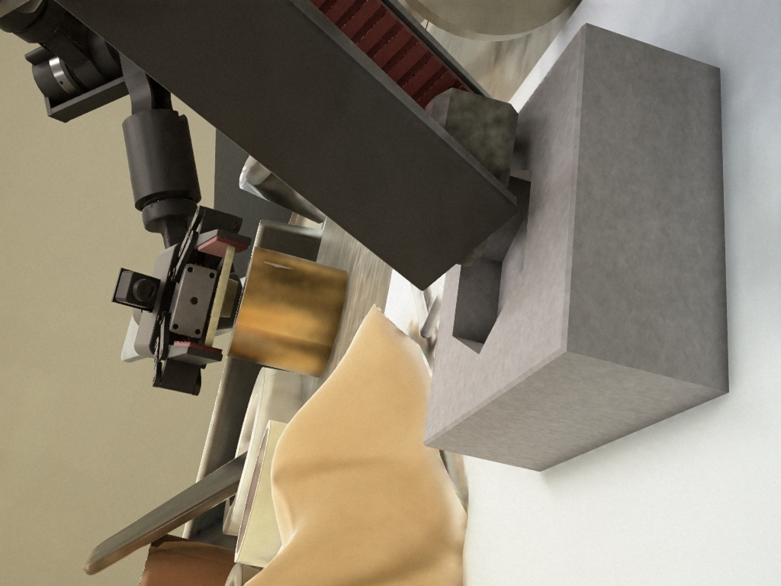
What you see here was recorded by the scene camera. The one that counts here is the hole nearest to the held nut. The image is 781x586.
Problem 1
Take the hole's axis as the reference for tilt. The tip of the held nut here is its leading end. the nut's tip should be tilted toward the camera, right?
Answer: no
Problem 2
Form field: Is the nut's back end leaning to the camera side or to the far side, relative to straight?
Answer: The back end leans 6° to the far side.
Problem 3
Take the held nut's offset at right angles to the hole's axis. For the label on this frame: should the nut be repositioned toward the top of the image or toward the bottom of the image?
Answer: Bottom
